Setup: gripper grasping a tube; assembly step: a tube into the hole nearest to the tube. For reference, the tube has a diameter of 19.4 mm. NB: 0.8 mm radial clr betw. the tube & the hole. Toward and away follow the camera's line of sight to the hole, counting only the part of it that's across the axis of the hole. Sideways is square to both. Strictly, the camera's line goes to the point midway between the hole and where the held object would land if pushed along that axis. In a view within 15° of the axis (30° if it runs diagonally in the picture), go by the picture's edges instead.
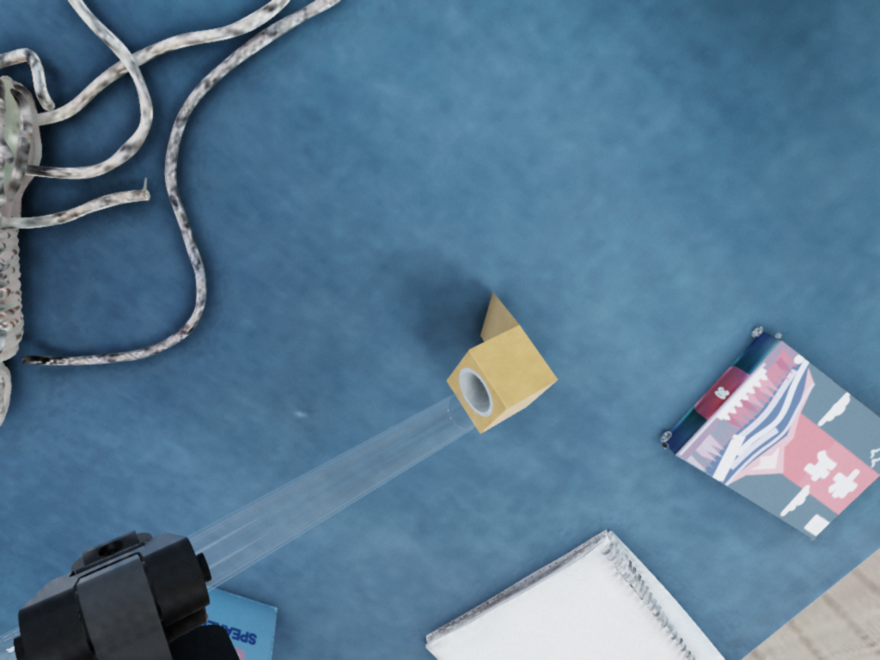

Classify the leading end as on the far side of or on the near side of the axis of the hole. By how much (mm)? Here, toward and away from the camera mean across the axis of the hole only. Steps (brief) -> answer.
Leading end at [462, 412], hole at [475, 392]
Gap along the axis ≈ 4.7 mm
Pushed straight in, it lands at [469, 407]
Its miss has a component of 12.6 px to the far side
Scale that way ≈ 0.96 px/mm
Offset = 12.6 / 0.96 = 13.1 mm
So: 13.1 mm to the far side

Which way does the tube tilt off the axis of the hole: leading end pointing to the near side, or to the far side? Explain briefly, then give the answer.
If it were straight, the tube would be seen about 64° from end-on
It's seen about 50° from end-on
Its tail end leans 64 - 50 = 14° to the near side, so its leading end points to the far side
So: far side

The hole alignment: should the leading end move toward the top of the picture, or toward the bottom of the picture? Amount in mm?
5.3 mm up

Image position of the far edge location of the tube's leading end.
[451, 417]

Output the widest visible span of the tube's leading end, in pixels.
40

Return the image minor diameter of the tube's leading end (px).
25

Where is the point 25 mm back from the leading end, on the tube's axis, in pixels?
[426, 432]

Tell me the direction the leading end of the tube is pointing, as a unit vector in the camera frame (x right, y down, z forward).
[0.69, -0.28, 0.66]

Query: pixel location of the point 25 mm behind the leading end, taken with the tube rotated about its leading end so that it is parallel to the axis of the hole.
[420, 435]
